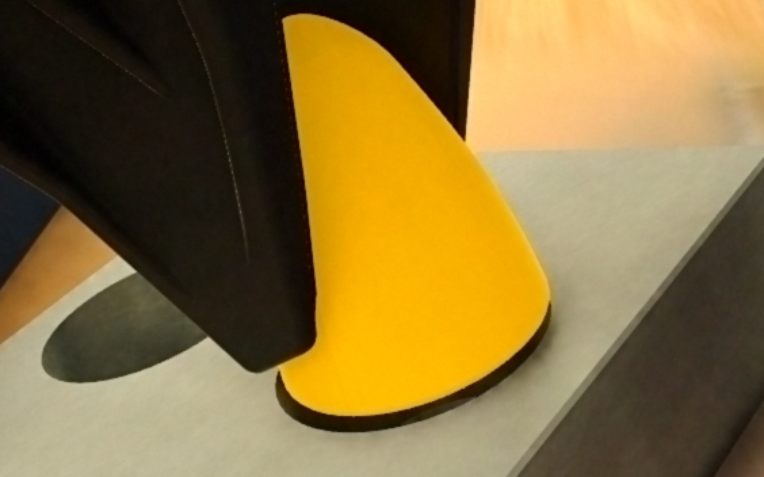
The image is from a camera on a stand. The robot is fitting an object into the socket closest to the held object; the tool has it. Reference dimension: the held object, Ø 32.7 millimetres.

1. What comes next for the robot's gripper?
Move the object 1 mm to the left and 1 mm away from the viewer. Then guide it straight in.

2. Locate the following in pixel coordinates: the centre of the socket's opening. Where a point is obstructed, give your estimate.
(410, 341)

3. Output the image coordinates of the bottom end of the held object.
(415, 333)

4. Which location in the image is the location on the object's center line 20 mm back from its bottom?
(355, 182)

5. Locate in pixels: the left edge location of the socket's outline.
(275, 392)

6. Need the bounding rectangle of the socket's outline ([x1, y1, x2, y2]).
[275, 264, 551, 432]

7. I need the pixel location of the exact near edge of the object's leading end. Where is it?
(441, 401)

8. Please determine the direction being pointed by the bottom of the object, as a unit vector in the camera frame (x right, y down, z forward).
[0.34, 0.81, 0.48]

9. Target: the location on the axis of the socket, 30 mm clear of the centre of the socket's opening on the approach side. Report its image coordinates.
(322, 110)

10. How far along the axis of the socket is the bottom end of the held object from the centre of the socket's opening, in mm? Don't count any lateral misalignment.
2 mm

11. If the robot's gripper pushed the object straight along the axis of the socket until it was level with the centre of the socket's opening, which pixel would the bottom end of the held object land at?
(419, 344)

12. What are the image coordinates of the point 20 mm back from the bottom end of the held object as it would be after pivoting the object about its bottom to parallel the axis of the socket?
(358, 182)

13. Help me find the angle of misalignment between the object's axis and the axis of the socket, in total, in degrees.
1
